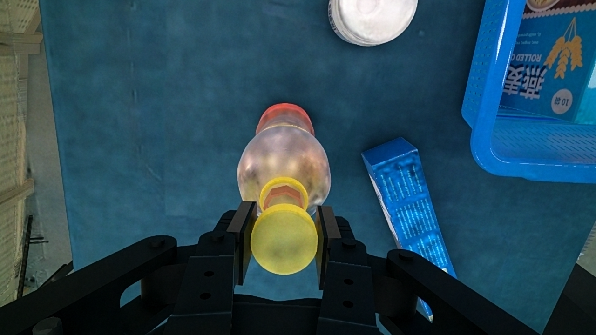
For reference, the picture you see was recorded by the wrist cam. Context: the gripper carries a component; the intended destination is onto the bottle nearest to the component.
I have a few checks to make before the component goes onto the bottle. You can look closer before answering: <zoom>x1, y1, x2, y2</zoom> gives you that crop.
<zoom>200, 130, 370, 300</zoom>
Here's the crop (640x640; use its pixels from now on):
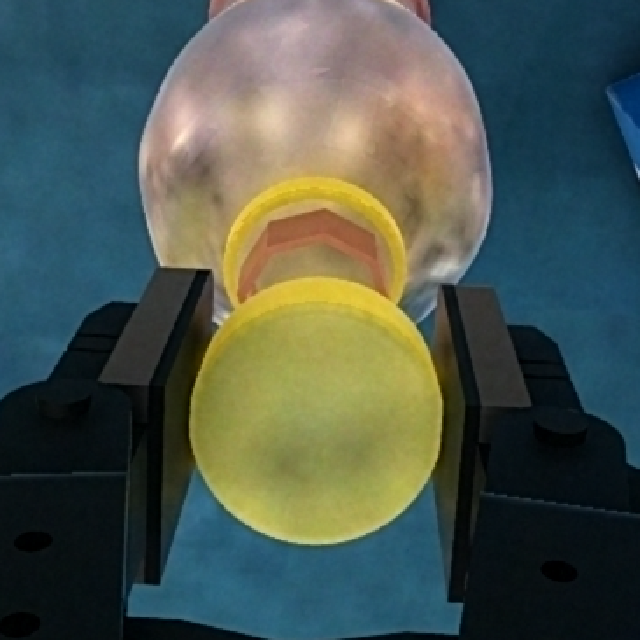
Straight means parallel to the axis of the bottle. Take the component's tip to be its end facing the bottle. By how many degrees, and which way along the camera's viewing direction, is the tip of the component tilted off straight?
13° away from the camera
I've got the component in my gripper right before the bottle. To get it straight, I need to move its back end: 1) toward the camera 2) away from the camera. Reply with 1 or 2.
2
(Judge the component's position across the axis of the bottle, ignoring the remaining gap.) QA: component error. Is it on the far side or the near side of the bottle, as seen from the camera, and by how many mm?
Near side, 7 mm
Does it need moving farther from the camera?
Yes.
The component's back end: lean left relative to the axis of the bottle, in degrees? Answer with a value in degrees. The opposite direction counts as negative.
0
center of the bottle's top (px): (314, 303)
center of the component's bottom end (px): (318, 388)
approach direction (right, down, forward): [-0.03, -0.34, 0.94]
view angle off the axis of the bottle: 27 degrees
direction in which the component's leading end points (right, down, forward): [-0.03, -0.11, 0.99]
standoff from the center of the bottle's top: 37 mm
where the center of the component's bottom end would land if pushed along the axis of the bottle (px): (319, 262)
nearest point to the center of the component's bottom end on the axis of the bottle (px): (311, 437)
